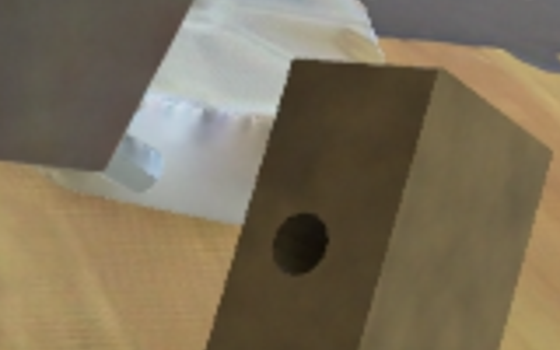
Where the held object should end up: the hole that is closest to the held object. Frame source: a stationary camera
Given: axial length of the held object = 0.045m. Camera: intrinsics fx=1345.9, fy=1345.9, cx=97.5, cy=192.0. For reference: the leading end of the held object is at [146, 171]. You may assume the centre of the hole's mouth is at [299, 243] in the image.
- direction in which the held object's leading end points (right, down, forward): [0.66, 0.35, 0.67]

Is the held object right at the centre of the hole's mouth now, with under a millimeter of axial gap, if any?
no
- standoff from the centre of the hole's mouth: 26.4 mm
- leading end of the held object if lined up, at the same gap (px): [147, 169]
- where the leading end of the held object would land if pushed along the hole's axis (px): [299, 245]
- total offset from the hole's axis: 0.2 mm
